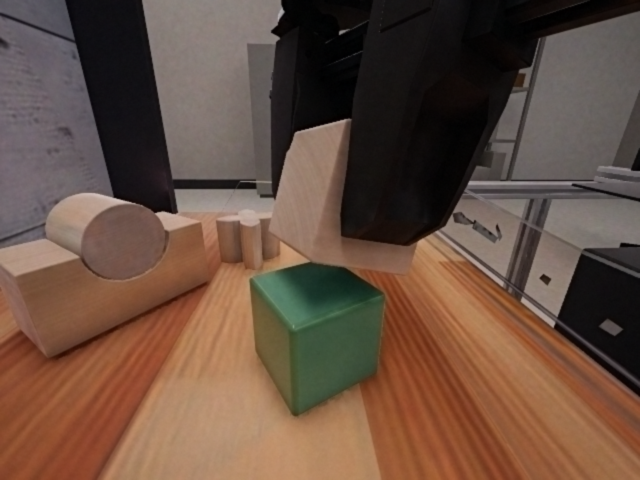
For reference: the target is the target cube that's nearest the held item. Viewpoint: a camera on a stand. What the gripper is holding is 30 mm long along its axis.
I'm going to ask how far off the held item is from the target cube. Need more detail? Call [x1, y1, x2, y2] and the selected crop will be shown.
[130, 120, 450, 440]
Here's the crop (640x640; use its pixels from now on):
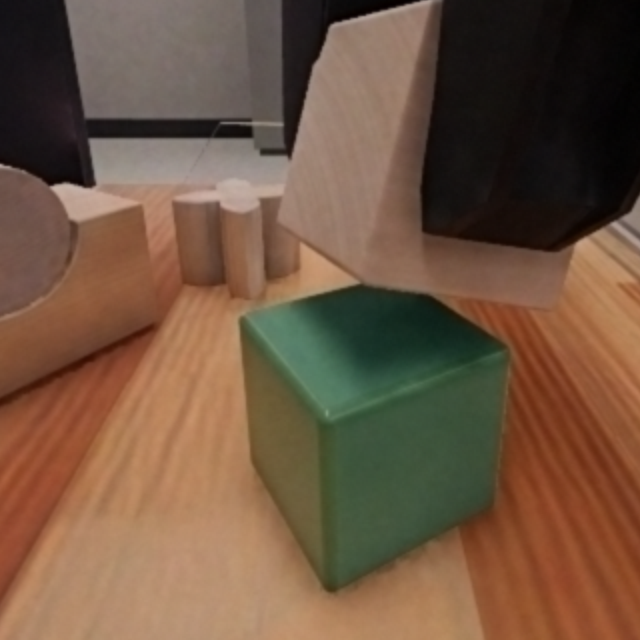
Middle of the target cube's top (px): [368, 328]
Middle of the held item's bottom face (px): [405, 267]
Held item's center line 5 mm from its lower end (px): [414, 232]
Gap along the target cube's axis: 8.8 mm
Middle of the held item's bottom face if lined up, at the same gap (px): [369, 271]
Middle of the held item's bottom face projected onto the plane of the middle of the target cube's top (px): [403, 323]

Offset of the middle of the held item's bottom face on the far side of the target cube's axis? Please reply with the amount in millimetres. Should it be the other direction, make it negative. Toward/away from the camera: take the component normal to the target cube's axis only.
1.5

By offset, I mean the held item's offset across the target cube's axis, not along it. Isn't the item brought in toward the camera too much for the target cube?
No

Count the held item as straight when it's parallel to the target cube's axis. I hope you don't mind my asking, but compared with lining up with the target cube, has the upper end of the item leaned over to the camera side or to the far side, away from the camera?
Far side

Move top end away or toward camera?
toward

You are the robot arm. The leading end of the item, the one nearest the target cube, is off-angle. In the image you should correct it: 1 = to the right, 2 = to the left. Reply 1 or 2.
1

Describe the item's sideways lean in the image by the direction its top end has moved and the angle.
Right, 14°

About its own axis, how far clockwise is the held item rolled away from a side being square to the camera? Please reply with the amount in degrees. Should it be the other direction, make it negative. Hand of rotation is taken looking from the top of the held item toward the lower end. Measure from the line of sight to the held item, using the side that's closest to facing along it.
-33

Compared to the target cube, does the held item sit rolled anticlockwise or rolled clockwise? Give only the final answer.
Clockwise

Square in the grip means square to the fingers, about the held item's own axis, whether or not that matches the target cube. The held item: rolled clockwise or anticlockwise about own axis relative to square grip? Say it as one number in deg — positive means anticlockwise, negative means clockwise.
-7

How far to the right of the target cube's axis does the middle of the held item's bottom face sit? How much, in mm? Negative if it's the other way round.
4.9

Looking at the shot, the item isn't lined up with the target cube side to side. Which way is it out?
Right
